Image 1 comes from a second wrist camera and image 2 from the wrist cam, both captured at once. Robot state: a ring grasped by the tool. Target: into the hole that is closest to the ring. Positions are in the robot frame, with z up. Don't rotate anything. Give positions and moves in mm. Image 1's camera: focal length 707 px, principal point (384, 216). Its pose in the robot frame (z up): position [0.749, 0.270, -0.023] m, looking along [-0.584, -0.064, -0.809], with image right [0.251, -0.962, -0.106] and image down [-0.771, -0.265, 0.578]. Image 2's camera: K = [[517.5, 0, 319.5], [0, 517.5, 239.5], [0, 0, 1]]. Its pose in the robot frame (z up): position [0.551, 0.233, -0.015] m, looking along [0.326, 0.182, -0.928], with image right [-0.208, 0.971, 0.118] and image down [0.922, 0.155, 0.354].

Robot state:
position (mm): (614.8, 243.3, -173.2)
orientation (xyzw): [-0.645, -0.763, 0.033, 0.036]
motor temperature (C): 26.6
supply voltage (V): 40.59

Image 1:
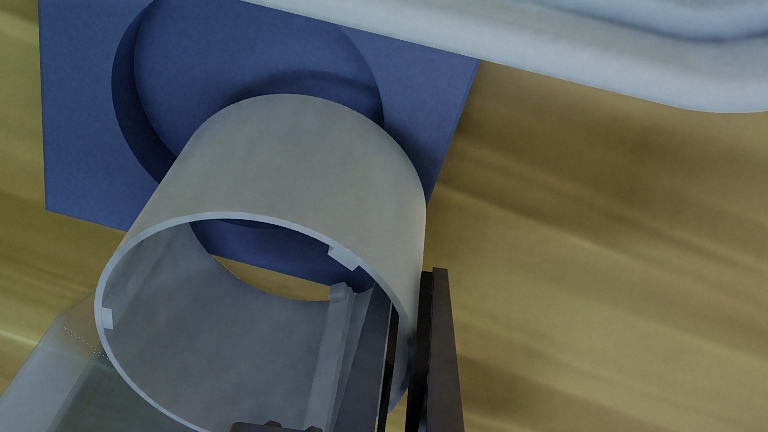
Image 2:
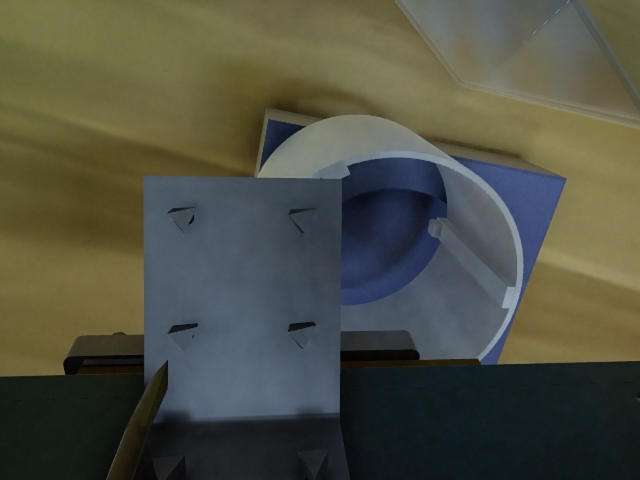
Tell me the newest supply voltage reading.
40.59 V
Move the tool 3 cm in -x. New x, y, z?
(584.8, 243.3, -173.2)
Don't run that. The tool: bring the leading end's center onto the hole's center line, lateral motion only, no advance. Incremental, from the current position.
(26.7, 22.3, 0.0)
